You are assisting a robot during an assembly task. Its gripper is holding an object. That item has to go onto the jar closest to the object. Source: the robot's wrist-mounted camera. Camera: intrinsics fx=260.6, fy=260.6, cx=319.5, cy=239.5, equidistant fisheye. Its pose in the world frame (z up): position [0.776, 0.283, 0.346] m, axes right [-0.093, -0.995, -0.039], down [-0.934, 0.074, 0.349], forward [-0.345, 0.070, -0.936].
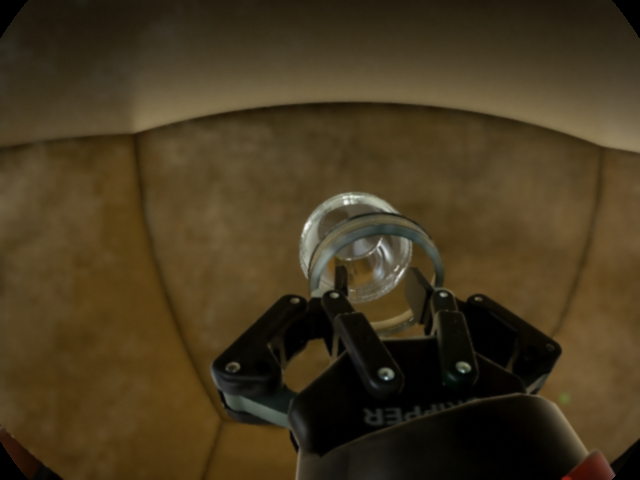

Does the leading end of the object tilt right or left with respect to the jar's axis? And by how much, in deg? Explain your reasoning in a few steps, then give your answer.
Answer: Leading end at (374, 274)
10 mm back along its center line: (377, 283)
If it were straight, that would be at (377, 282)
The difference has a component of 0.4 px left
At about 1.59 px/mm, that's 0.4 / 1.59 = 0.3 mm
Its tail end leans asin(0.3 / 10) = 2° that way, so its leading end points right
Answer: Right, 2°
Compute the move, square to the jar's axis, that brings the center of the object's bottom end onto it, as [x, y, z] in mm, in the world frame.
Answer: [5.3, 9.6, 0.0]
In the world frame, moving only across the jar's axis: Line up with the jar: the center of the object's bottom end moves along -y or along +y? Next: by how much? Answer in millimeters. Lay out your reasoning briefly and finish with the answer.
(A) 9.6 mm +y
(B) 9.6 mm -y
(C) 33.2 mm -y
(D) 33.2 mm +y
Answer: Move right ≈ -8.2 mm, along [0.22, -0.98, 0.00]
Move farther from the camera ≈ -7.2 mm, along [-0.98, -0.22, 0.00]
y: -8.2 × -0.98 + -7.2 × -0.22 = 9.6 mm
Answer: A
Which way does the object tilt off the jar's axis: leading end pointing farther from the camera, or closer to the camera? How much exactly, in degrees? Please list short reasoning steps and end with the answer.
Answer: If it were straight, the object would be seen about 30° from end-on
It's seen about 34° from end-on
Its tail end leans 34 - 30 = 4° farther from the camera, so its leading end points closer to the camera
Answer: Closer, 4°
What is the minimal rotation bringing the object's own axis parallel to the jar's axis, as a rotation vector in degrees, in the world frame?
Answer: [0, 5, 0]
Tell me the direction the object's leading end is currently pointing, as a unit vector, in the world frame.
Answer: [0.08, -0.01, -1.00]
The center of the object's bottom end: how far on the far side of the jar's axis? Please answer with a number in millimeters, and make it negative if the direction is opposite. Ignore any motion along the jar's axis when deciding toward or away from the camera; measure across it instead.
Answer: 7.2
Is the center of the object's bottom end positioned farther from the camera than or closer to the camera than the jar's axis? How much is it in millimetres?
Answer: Farther, 7.2 mm
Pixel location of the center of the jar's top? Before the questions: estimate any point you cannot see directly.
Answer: (357, 255)
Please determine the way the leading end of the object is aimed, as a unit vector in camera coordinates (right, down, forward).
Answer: [0.04, -0.42, 0.91]
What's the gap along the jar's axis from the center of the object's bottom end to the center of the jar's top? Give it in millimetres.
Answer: 21.4 mm
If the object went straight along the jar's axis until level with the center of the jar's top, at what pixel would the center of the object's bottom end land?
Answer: (370, 261)
